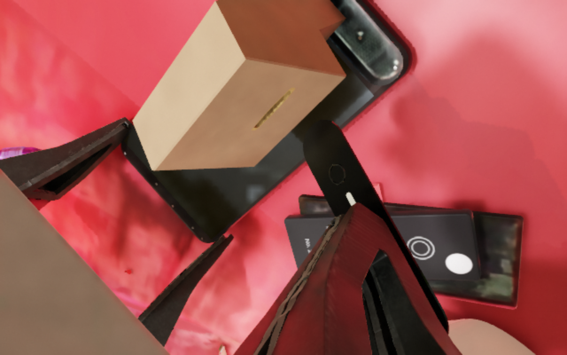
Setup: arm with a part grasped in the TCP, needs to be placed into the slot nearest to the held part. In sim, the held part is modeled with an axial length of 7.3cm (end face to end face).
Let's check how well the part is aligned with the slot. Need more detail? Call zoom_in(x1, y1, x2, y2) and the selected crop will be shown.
zoom_in(160, 10, 410, 260)
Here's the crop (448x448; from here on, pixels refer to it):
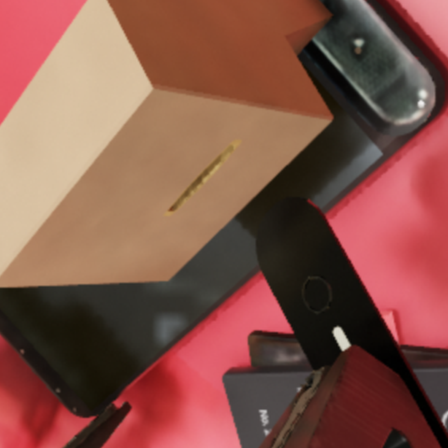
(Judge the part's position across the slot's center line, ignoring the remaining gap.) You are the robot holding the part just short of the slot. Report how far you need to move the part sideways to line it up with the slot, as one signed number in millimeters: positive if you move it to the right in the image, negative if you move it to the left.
-8.6 mm
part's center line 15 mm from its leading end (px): (311, 280)
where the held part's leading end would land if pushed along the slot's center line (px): (244, 157)
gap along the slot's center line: 11.2 mm
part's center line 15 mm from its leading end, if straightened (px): (311, 279)
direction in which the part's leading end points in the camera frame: [-0.43, -0.85, 0.32]
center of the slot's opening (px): (201, 179)
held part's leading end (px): (272, 208)
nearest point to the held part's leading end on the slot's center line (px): (228, 230)
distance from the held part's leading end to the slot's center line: 8.6 mm
